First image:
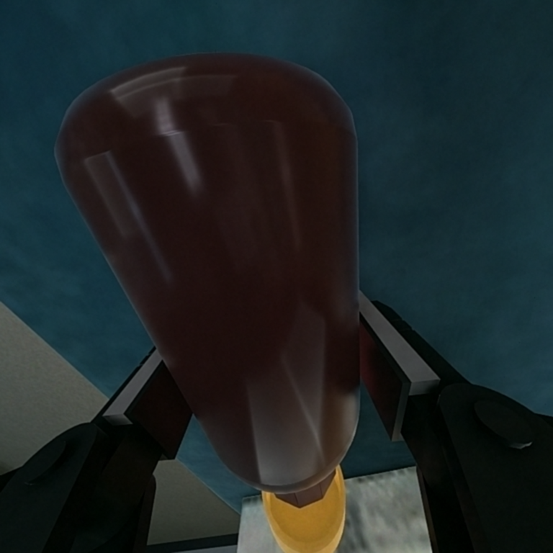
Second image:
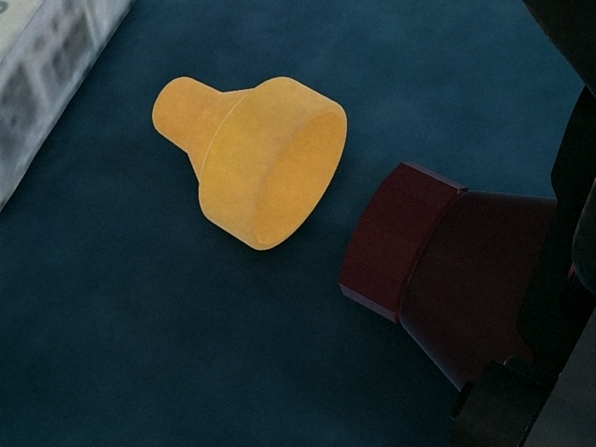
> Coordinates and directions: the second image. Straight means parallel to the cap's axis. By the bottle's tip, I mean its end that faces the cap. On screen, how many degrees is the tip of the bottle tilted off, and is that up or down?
3°, down
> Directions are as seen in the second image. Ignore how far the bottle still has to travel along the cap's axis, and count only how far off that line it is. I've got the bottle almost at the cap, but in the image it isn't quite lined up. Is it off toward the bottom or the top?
bottom
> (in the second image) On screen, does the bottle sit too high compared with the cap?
No
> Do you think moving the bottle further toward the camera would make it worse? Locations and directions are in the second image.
No
